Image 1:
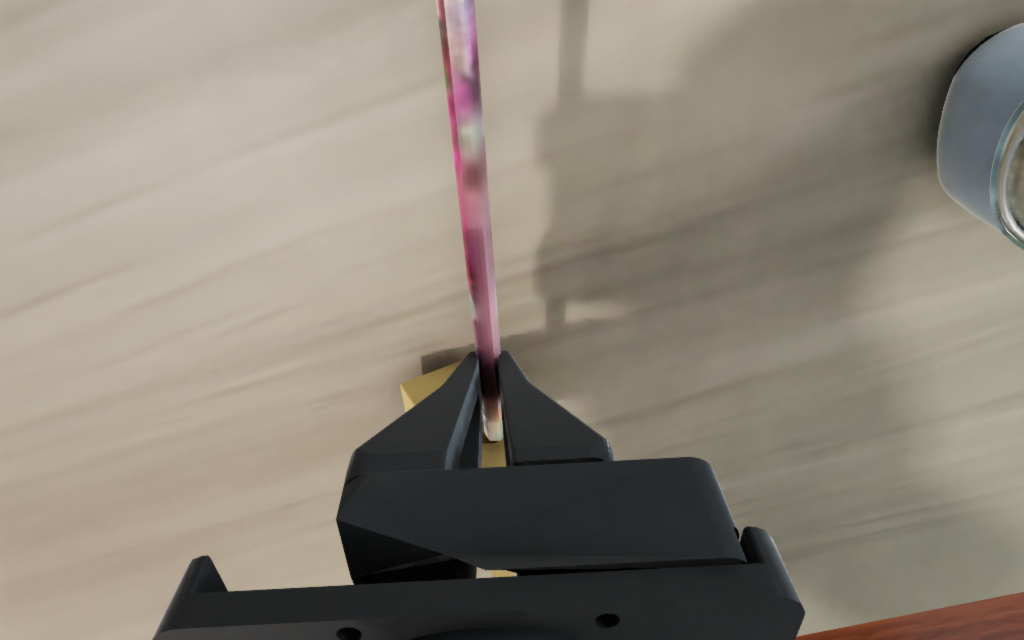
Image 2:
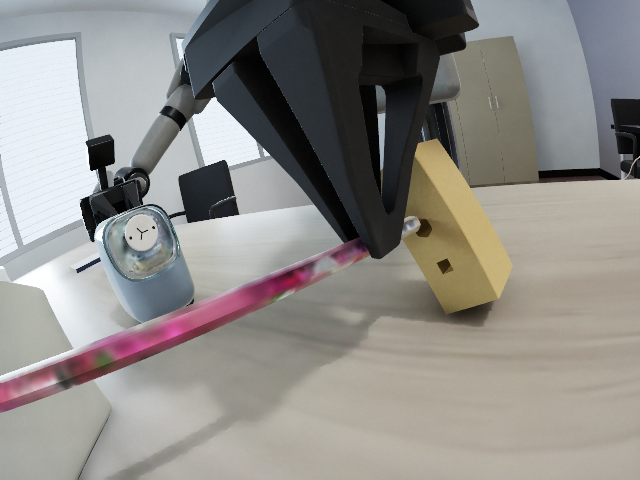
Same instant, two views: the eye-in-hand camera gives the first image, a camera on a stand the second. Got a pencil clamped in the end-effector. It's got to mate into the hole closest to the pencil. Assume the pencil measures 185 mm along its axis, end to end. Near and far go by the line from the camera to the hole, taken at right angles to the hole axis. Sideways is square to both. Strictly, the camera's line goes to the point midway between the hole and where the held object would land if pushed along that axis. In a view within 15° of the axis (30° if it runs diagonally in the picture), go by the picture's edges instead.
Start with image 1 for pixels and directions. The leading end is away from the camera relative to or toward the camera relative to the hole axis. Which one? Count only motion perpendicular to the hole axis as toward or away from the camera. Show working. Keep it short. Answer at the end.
Image 1: leading end at [495, 433], hole at [489, 434]
Image 2: leading end at [414, 223], hole at [422, 227]
Let g be the gap along the axis, d the offset away from image 1's camera, and s the offset to the right in image 1
s ≈ 2.1 mm
In image 1 it looks -0.1 mm out along the axis: 0.72 g + 0.7 d = -0.1
In image 2 it looks -3.8 mm across the axis (down is positive): 0.85 d - 0.53 s = -3.8
Solving: g = 2.9 mm, d = -3.2 mm
So: toward
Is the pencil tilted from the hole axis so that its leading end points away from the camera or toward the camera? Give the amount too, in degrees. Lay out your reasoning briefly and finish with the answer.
Leading end at [495, 433]
50 mm back along its center line: [485, 326]
If it were straight, that would be at [484, 314]
The difference has a component of 11.1 px toward the camera
At about 1.85 px/mm, that's 11.1 / 1.85 = 6.0 mm
Its back end leans asin(6.0 / 50) = 7° that way, so its leading end points away from the camera
So: away, 7 degrees
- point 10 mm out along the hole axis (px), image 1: [487, 413]
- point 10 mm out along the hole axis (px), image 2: [412, 236]
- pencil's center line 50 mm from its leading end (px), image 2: [337, 258]
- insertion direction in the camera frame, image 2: [0.70, -0.38, 0.61]
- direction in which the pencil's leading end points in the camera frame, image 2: [0.73, -0.27, 0.63]
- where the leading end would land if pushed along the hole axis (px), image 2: [417, 221]
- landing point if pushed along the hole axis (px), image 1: [496, 440]
